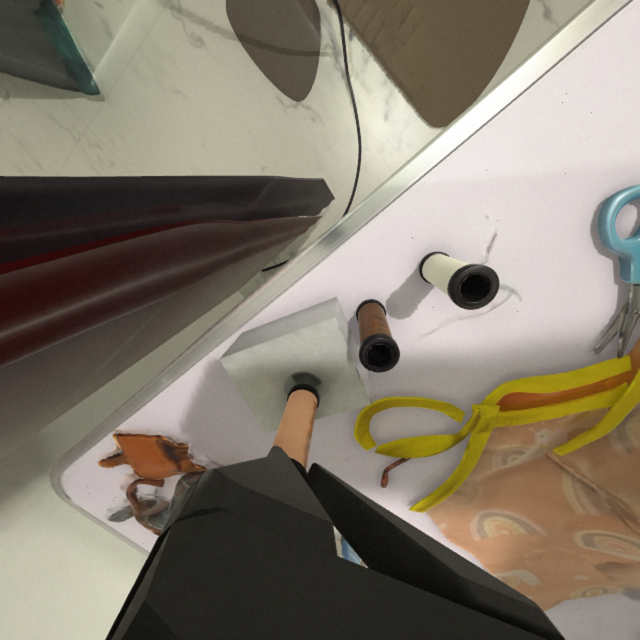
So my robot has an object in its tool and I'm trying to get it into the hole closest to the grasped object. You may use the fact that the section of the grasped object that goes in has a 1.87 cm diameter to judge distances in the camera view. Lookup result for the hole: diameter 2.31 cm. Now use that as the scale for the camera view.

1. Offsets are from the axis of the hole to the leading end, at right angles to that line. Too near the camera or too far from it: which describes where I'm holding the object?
Too far from it.
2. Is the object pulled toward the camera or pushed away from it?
pushed
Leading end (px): [304, 396]
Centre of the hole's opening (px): [304, 389]
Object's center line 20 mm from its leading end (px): [298, 421]
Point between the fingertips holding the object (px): [289, 470]
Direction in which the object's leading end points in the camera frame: [0.08, -0.36, 0.93]
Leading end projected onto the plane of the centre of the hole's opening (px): [304, 396]
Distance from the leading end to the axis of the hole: 4.9 mm
